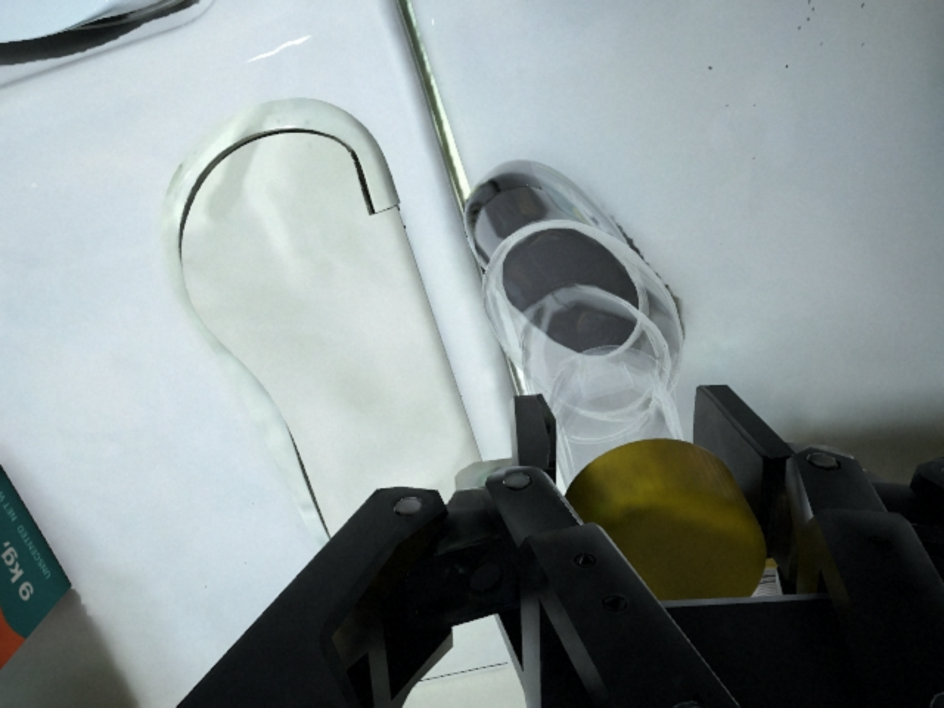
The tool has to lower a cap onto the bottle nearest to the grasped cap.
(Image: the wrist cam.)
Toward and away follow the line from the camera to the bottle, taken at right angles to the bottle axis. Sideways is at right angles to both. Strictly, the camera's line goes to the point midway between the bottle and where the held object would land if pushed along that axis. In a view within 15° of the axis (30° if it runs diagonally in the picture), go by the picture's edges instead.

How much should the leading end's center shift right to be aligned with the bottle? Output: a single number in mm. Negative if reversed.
-0.1
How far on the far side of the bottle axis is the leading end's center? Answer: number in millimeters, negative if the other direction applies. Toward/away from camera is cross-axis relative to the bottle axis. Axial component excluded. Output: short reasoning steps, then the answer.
Leading end at [648, 511], bottle at [621, 441]
Gap along the axis ≈ 26.8 mm
Pushed straight on, it lands at [624, 447]
Its miss has a component of 6.3 px away from the camera
Scale that way ≈ 3.88 px/mm
Offset = 6.3 / 3.88 = 1.6 mm
So: 1.6
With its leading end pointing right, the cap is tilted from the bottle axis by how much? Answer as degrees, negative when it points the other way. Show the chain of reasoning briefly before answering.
Leading end at [648, 511]
10 mm back along its center line: [661, 547]
If it were straight, that would be at [659, 542]
The difference has a component of 0.1 px right
At about 5.56 px/mm, that's 0.1 / 5.56 = 0.0 mm
Its rear end leans asin(0.0 / 10) = 0° that way
So: 0
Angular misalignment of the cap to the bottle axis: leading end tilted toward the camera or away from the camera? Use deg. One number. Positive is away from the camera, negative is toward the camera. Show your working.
If it were straight, the cap would be seen about 34° from end-on
It's seen about 41° from end-on
Its rear end leans 41 - 34 = 7° away from the camera, so its leading end points toward the camera
So: -7
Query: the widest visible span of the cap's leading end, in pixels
181 px
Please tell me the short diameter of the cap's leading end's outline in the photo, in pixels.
138 px
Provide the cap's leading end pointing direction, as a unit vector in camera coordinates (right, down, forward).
[-0.02, -0.45, 0.89]
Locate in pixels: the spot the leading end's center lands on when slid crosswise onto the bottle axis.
[645, 505]
